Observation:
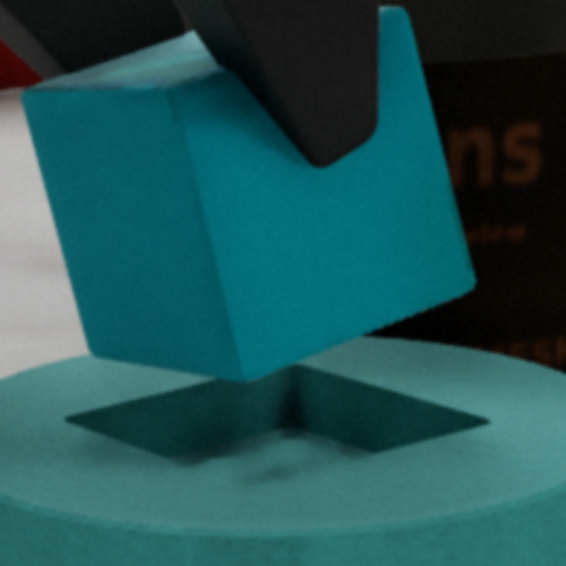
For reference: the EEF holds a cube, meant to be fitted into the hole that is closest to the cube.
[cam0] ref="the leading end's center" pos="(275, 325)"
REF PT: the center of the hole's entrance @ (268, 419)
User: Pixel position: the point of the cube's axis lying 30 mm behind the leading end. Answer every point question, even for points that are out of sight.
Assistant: (228, 112)
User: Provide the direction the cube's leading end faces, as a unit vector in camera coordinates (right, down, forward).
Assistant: [0.26, 0.93, 0.27]
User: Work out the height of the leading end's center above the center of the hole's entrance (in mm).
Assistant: 13 mm
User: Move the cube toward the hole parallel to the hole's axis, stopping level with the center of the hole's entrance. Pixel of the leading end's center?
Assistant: (276, 419)
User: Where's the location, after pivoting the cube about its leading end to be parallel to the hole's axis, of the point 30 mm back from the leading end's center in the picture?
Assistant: (272, 105)
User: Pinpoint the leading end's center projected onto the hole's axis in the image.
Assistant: (267, 325)
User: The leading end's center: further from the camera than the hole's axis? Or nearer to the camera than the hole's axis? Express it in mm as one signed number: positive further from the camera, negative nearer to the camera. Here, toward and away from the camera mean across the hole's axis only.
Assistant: 0
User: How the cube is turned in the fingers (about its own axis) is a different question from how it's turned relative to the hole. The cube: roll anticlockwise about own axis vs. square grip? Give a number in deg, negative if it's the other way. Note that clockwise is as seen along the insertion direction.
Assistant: -2
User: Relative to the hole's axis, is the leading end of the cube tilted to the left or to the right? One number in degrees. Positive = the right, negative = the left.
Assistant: +11
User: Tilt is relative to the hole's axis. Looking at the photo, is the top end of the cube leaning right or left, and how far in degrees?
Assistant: Left, 11°
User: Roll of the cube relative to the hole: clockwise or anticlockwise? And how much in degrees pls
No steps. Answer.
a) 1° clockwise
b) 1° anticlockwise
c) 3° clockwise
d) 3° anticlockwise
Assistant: c
